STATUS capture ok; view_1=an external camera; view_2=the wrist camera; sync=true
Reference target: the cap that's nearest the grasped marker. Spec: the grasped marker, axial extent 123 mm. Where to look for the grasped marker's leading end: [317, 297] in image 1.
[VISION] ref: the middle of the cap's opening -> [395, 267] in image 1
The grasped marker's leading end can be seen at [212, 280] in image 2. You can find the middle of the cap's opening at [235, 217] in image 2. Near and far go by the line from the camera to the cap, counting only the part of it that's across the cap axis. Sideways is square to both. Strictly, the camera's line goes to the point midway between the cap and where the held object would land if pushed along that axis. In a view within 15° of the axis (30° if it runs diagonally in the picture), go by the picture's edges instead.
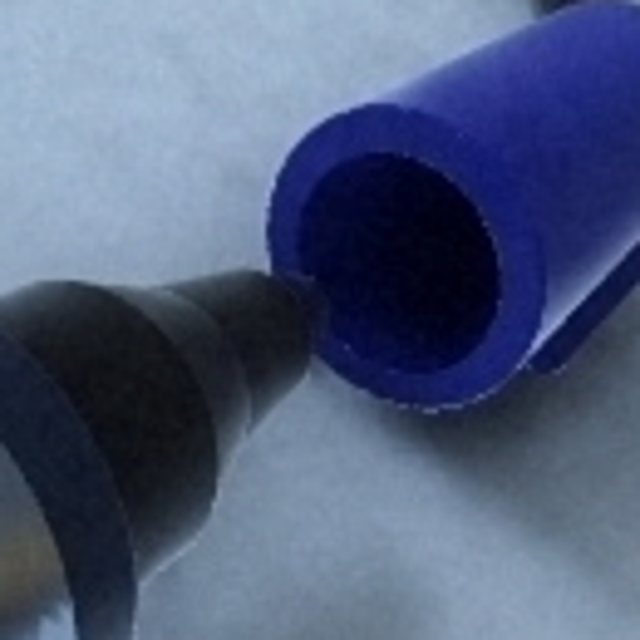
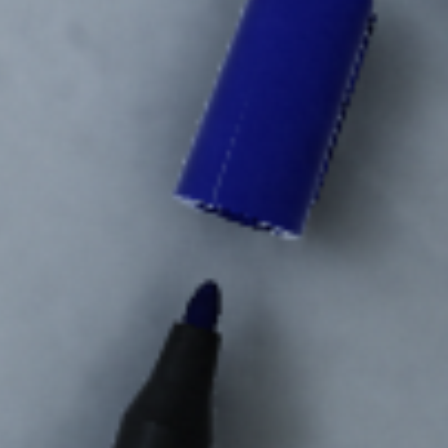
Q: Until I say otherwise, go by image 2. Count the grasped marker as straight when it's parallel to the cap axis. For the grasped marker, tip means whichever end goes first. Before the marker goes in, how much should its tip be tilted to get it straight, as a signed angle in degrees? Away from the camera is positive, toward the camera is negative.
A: -7.4°
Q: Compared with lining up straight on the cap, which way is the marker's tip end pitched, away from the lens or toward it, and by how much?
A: Away from the lens, 7.4°
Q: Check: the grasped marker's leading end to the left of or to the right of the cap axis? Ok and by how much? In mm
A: Left, 0.1 mm
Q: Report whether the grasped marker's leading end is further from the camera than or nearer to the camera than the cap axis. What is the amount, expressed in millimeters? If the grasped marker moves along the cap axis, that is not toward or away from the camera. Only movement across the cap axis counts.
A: Nearer, 1.7 mm
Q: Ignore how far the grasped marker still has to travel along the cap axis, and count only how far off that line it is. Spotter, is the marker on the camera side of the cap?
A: Yes
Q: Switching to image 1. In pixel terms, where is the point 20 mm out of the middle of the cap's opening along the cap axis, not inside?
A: [197, 410]
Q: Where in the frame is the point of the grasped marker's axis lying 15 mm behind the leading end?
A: [163, 386]
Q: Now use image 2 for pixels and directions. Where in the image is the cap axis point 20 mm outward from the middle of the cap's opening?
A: [187, 355]
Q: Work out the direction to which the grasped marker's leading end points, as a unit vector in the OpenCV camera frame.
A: [0.30, -0.95, 0.09]
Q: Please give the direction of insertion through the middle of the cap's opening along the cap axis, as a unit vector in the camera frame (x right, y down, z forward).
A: [0.32, -0.95, -0.05]
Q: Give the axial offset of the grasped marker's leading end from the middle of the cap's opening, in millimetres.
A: 9.1 mm
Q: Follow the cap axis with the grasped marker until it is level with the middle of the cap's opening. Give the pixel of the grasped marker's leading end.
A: [234, 216]
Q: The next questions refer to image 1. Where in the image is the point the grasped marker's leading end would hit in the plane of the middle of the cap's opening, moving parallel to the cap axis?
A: [399, 239]
